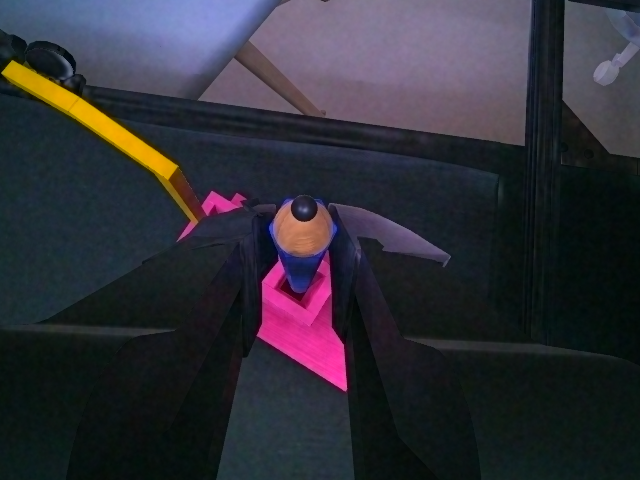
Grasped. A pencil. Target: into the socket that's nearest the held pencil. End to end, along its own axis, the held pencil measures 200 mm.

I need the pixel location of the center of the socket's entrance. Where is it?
[300, 282]

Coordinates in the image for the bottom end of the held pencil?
[300, 283]

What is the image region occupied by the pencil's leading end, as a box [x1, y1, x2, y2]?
[290, 273, 309, 293]

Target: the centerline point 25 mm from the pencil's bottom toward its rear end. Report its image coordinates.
[300, 280]

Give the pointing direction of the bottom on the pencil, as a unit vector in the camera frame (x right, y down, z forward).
[-0.04, 0.14, 0.99]

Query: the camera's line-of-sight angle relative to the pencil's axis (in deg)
2.8

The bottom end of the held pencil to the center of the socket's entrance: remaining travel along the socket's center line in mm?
Hard to tell when looking along the axis: about 0 to 7 mm. A side view would settle it.

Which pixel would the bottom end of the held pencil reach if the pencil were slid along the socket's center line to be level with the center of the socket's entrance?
[299, 283]

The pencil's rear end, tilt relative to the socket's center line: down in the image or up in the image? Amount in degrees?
1.3 degrees down

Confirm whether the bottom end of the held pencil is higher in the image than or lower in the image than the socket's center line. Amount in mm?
0.5 mm lower

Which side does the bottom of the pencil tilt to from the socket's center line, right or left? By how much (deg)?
3.5 degrees right

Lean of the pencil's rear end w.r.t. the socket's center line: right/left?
Left
